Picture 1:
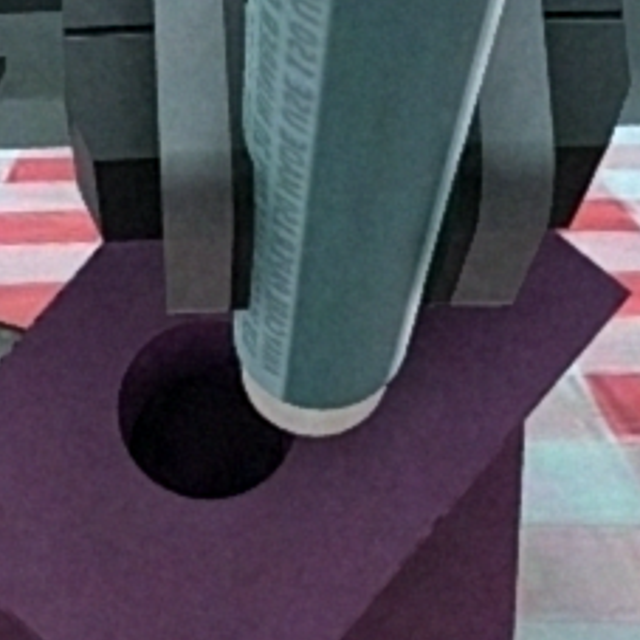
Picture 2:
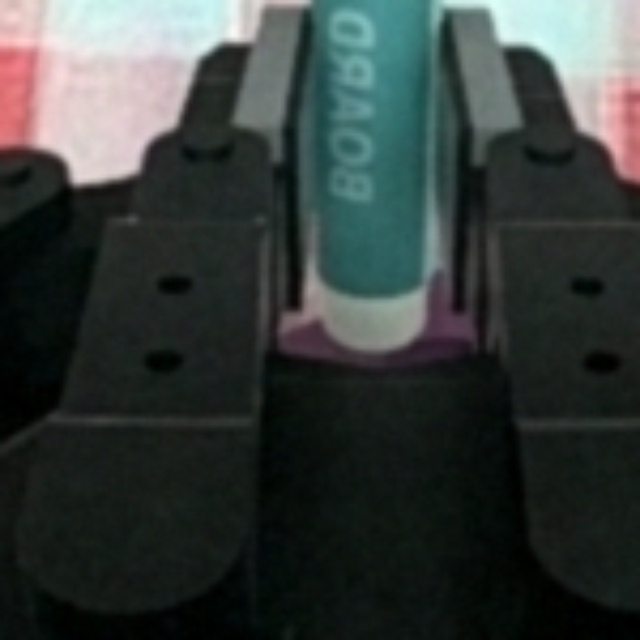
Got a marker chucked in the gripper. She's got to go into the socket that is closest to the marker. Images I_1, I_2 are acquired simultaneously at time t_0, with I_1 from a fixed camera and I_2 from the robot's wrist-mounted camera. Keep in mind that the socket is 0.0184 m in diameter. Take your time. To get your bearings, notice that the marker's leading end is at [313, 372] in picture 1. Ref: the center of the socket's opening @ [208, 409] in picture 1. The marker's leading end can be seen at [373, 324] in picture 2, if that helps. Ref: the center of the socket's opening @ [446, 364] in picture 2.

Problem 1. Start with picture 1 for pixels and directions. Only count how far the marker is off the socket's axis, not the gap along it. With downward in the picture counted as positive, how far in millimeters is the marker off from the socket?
-2.5 mm
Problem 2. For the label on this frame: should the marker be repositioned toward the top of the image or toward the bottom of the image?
Bottom
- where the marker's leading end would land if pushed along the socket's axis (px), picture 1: [308, 384]
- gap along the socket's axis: 7.1 mm
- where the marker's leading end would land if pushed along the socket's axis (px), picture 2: [373, 371]
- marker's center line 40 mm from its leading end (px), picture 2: [376, 61]
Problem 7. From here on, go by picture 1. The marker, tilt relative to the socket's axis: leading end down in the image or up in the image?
down
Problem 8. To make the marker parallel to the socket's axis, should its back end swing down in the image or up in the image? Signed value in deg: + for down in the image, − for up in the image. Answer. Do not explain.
13
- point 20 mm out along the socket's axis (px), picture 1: [210, 377]
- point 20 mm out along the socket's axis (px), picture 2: [449, 231]
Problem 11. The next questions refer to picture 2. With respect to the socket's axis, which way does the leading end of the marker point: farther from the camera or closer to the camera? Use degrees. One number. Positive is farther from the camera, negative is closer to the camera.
13
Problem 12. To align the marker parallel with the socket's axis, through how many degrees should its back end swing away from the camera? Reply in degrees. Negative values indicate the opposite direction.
13
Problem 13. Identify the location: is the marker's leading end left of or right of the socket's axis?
left
